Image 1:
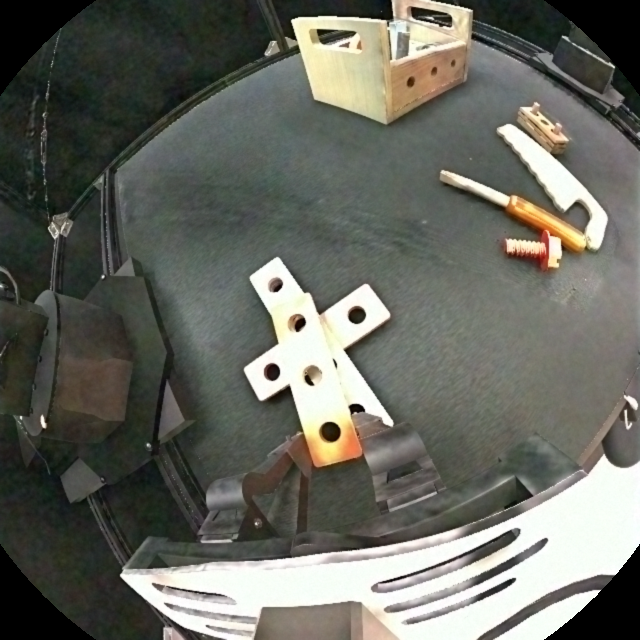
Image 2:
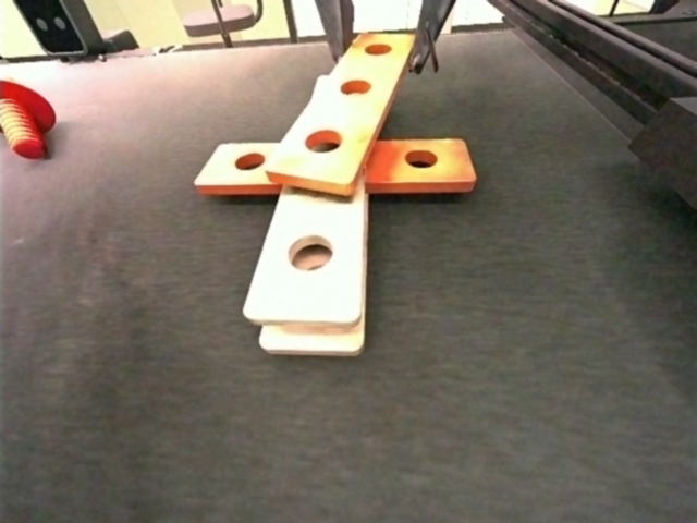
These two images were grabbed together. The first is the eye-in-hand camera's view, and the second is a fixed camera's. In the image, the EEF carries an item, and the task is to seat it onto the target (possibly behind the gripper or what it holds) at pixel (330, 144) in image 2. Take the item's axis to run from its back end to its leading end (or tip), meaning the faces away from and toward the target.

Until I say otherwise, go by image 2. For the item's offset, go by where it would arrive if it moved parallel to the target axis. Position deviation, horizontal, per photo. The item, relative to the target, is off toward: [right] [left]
Right
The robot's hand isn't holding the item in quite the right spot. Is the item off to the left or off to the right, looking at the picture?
It's off to the right.
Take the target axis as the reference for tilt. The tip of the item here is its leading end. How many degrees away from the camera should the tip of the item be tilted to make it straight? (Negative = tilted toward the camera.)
-4°
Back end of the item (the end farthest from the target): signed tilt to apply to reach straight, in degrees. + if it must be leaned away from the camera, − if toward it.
4°
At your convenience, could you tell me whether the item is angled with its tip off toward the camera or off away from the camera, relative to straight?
Away
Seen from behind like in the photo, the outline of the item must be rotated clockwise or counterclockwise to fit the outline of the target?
counterclockwise
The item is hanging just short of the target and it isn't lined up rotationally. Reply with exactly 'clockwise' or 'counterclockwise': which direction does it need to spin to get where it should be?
counterclockwise
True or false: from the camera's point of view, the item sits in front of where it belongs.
False
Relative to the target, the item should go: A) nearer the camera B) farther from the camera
A
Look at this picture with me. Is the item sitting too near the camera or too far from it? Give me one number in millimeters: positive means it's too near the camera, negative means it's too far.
-18.8 mm
